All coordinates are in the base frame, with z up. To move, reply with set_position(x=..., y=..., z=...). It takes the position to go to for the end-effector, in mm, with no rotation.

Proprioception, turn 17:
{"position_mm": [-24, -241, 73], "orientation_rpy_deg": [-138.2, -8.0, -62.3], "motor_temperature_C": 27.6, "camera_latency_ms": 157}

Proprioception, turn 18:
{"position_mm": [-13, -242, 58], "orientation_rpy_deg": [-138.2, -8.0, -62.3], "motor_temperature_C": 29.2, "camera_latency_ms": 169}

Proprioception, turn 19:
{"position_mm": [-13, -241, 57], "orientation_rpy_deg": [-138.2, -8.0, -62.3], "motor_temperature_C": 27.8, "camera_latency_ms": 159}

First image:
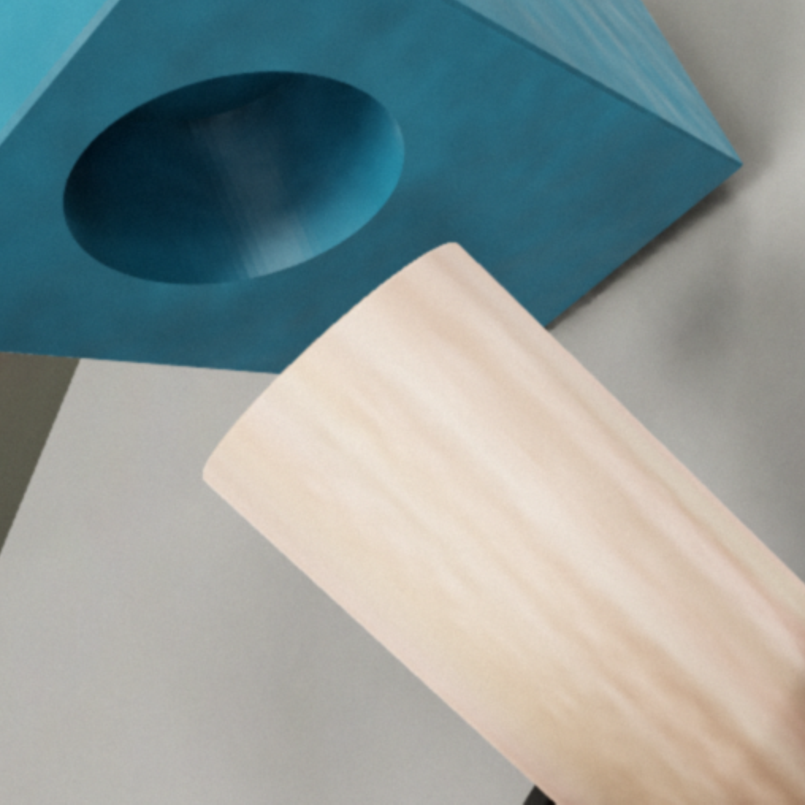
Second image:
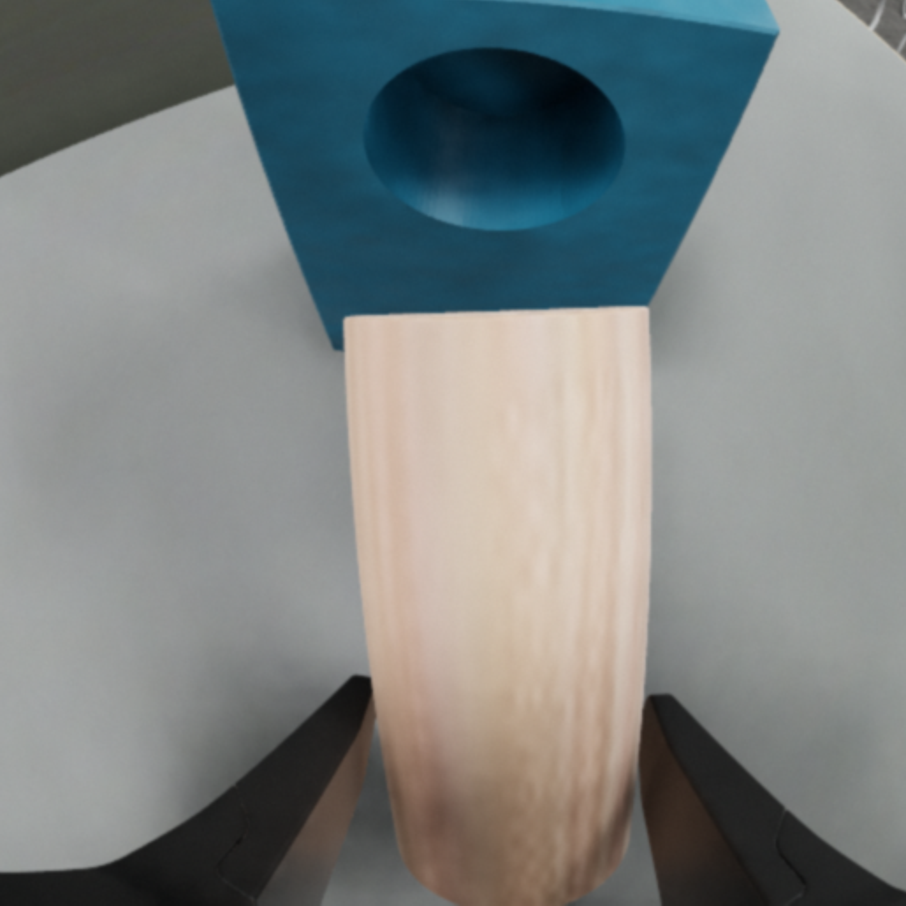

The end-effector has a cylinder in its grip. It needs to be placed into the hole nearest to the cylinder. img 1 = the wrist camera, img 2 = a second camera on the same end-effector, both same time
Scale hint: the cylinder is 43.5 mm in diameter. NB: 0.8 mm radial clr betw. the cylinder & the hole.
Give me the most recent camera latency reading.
159 ms
